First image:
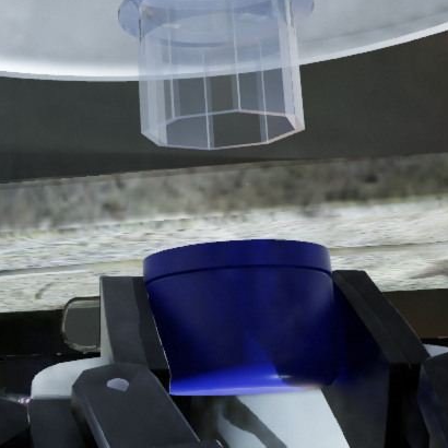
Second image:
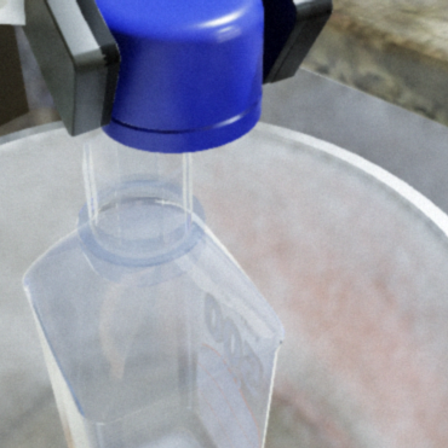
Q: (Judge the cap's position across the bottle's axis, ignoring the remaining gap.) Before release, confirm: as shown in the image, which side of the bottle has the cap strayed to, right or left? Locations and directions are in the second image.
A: Right

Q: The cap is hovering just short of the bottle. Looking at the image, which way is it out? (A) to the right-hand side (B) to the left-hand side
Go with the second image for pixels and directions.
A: A

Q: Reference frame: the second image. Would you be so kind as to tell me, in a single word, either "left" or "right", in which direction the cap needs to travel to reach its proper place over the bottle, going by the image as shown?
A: left

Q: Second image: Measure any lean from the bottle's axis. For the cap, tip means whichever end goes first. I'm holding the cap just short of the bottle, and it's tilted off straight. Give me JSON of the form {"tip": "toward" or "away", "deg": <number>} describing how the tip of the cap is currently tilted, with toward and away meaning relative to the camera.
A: {"tip": "toward", "deg": 3}

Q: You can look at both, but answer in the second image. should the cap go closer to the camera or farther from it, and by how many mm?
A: farther from the camera, 12.3 mm

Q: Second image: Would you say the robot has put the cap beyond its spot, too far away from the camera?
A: No

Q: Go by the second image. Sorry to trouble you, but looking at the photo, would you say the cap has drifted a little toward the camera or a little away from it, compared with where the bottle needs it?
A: toward
